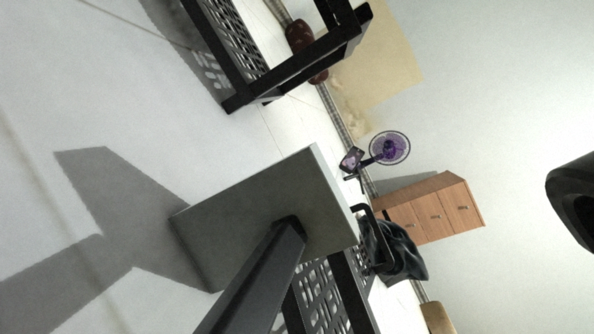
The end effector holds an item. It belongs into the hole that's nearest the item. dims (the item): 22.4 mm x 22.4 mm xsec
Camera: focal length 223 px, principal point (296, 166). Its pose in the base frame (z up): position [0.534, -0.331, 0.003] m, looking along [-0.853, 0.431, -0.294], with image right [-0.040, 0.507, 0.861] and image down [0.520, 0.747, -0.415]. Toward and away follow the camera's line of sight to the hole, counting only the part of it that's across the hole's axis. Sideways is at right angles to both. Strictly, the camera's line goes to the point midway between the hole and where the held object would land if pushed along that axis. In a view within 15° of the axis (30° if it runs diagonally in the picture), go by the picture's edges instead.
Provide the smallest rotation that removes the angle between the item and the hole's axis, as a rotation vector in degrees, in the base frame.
[-1, -4, -1]
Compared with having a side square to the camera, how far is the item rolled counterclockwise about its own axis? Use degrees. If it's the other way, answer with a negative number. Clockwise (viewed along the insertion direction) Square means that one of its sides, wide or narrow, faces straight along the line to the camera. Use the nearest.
-24
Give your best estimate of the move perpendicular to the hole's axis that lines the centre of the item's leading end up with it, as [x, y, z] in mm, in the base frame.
[0.4, 1.0, -1.7]
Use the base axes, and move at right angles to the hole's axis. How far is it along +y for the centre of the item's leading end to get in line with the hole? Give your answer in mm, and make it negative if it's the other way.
1.0
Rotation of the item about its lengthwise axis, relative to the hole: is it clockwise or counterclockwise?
Counterclockwise
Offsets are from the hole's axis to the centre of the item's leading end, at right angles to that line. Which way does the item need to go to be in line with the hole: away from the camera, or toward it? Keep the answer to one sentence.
It needs to go away from the camera.
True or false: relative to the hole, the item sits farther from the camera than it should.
False
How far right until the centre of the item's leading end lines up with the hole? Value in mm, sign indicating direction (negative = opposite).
-0.1
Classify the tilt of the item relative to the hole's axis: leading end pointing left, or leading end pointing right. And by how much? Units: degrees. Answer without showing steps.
Right, 1°
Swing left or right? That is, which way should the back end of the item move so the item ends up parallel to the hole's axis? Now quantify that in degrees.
Right, 1°
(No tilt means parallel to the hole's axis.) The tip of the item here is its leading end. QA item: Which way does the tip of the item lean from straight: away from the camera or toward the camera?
The tip leans 4° toward the camera.
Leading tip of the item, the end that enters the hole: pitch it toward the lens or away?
Away
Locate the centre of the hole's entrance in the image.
(288, 232)
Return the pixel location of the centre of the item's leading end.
(285, 240)
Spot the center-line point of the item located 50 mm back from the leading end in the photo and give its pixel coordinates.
(251, 299)
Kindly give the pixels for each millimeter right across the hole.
1.4
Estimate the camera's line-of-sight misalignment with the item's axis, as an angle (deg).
38°
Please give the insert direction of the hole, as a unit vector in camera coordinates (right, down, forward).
[0.22, -0.22, 0.95]
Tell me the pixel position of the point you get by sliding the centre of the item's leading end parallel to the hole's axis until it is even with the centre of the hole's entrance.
(289, 230)
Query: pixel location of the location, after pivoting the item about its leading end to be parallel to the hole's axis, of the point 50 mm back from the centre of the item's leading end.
(256, 296)
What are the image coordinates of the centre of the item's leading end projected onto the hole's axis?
(283, 242)
